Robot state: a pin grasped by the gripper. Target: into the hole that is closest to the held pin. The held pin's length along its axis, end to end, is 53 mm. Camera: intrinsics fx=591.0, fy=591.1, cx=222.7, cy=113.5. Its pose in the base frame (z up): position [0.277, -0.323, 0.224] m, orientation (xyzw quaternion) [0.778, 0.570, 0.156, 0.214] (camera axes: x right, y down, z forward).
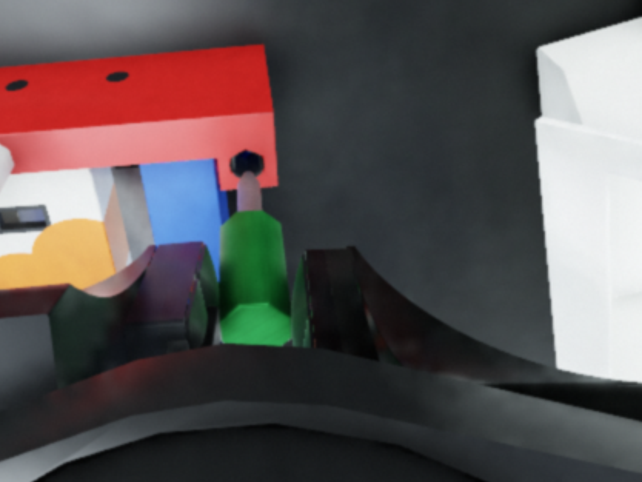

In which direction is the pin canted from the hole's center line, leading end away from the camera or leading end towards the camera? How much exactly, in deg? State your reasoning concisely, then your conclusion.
Leading end at [248, 175]
50 mm back along its center line: [255, 319]
If it were straight, that would be at [257, 327]
The difference has a component of 8.3 px towards the camera
At about 3.47 px/mm, that's 8.3 / 3.47 = 2.4 mm
Its back end leans asin(2.4 / 50) = 3° that way, so its leading end points away from the camera
So: 3 degrees away
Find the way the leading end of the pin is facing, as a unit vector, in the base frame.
[0.05, -0.01, -1.00]
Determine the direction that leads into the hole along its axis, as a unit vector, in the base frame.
[0.00, 0.00, -1.00]
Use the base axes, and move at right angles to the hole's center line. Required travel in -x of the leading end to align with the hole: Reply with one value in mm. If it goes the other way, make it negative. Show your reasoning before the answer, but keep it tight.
Move right ≈ -0.2 mm, along [0.24, 0.97, 0.00]
Move away from the camera ≈ -1.7 mm, along [0.97, -0.24, 0.00]
x: -0.2 × 0.24 + -1.7 × 0.97 = -1.7 mm
So: 1.7
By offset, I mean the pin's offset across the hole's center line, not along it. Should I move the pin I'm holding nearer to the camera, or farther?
I should move it nearer.
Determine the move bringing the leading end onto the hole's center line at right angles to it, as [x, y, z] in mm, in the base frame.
[-1.7, 0.2, 0.0]
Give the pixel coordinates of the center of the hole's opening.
[246, 165]
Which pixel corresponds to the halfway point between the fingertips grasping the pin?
[255, 283]
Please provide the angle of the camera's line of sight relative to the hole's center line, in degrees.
36
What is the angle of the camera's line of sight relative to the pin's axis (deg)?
34
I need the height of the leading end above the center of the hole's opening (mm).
2.0
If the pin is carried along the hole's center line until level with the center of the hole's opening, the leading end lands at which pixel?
[247, 170]
